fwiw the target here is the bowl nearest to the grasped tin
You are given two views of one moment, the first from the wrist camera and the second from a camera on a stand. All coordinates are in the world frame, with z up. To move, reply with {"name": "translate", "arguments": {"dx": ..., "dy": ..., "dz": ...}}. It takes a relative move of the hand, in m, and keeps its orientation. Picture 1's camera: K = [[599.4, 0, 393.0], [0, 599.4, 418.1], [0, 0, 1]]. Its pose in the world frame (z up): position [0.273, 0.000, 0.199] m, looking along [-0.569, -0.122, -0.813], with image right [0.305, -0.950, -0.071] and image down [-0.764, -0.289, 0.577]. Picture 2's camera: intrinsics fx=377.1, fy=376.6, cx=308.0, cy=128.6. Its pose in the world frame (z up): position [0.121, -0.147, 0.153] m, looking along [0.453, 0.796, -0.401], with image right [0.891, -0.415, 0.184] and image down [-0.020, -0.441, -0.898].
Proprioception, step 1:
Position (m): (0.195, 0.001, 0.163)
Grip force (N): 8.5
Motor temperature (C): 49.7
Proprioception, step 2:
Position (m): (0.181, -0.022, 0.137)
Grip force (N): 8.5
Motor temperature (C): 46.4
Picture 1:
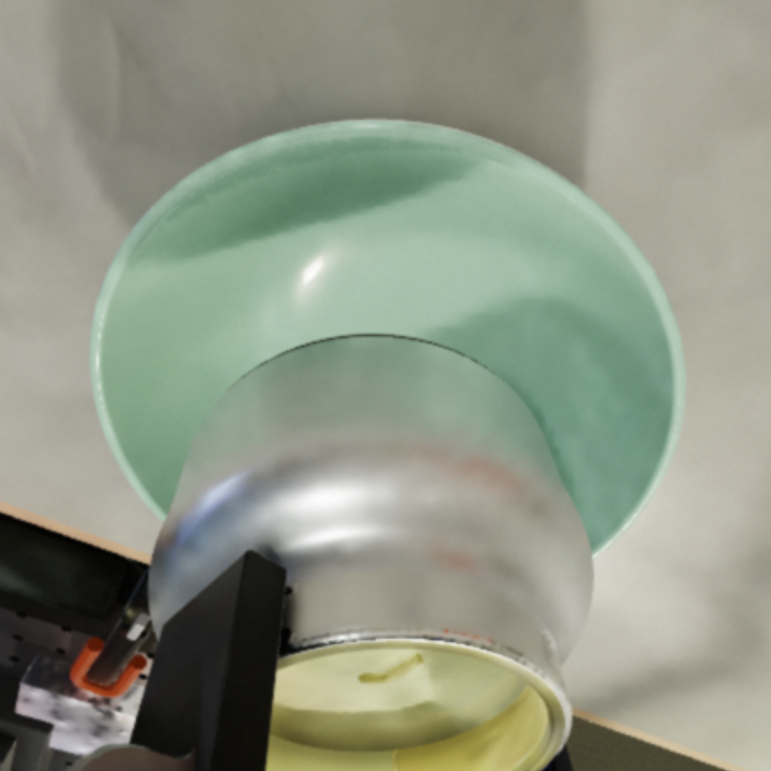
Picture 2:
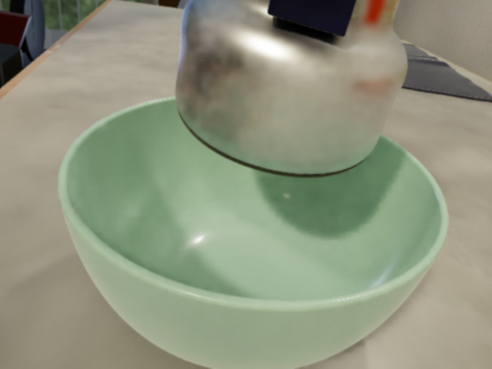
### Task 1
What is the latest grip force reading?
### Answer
8.5 N
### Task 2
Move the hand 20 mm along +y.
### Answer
{"name": "translate", "arguments": {"dx": 0.000, "dy": 0.020, "dz": 0.000}}
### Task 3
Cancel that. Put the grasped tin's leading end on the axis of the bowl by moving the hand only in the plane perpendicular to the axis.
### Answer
{"name": "translate", "arguments": {"dx": -0.002, "dy": -0.001, "dz": 0.000}}
